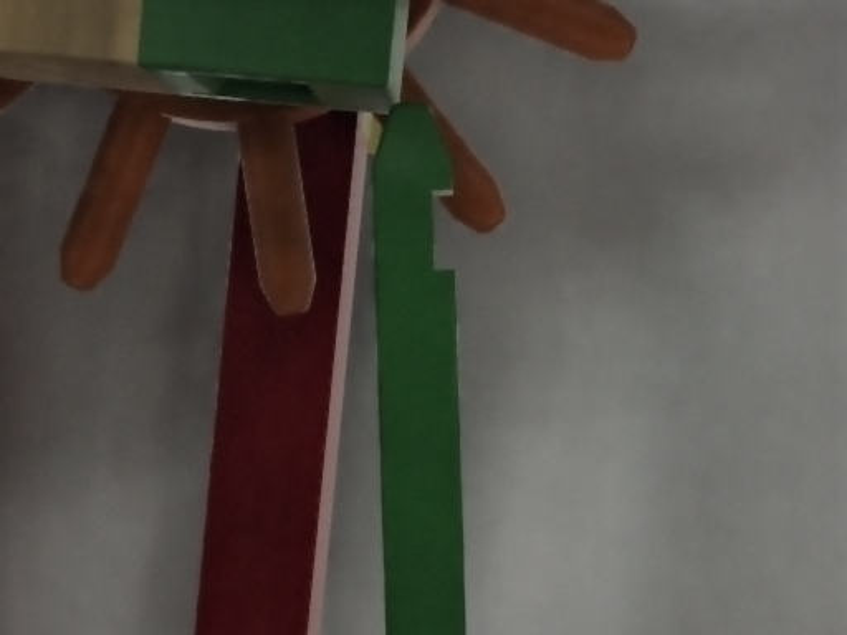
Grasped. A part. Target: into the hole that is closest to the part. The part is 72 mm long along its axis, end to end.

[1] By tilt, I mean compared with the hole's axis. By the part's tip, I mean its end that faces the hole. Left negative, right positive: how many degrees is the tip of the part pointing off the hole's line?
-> -7.1°

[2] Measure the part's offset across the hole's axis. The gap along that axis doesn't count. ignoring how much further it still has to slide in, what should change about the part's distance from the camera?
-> make it farther

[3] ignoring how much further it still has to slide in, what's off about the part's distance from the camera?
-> it's too close

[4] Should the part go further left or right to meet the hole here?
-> left

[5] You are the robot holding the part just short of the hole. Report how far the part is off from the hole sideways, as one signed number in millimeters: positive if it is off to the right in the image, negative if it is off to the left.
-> +9.5 mm

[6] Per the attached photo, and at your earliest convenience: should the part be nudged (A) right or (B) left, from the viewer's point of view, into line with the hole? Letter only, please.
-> B
